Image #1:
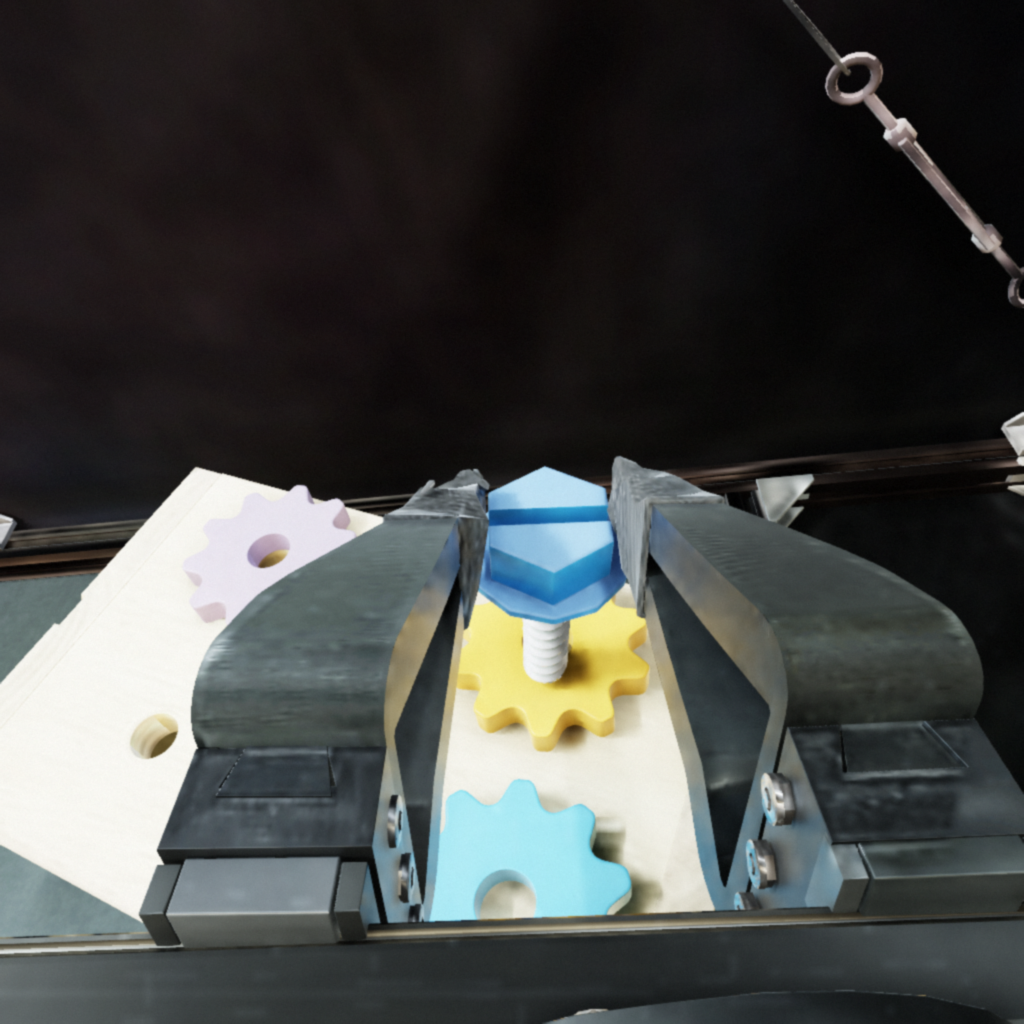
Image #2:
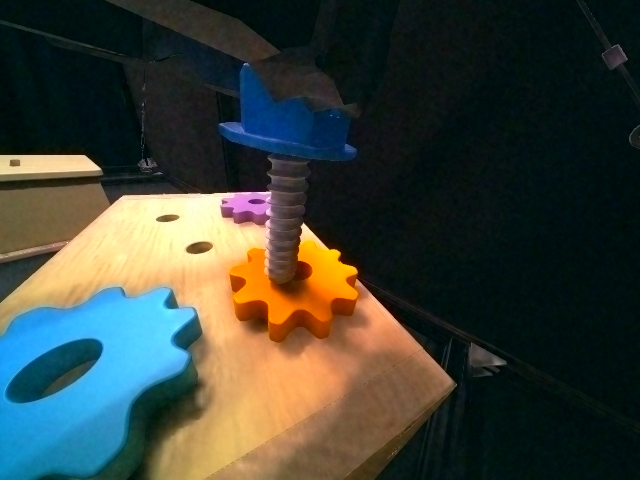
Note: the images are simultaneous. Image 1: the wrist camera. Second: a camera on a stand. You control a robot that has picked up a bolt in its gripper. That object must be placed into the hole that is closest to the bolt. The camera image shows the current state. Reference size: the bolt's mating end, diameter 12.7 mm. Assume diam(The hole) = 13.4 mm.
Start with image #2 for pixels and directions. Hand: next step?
Swing the bolt's top 4° to the left and 4° away from the viewer, pivoting on its leading end. Move the bolt 6 mm to the right and 5 mm away from the viewer. Then push it straight in.
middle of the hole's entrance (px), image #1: [547, 640]
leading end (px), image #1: [545, 663]
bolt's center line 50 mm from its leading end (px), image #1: [548, 543]
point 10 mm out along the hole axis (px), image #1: [544, 619]
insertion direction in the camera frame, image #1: [0.11, 0.65, 0.75]
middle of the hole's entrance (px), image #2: [297, 269]
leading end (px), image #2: [281, 274]
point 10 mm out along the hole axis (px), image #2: [298, 249]
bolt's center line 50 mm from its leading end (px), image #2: [294, 130]
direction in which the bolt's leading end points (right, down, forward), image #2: [-0.17, 0.83, 0.53]
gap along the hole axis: 2 mm
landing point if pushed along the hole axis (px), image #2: [281, 277]
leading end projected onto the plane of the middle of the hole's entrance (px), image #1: [545, 667]
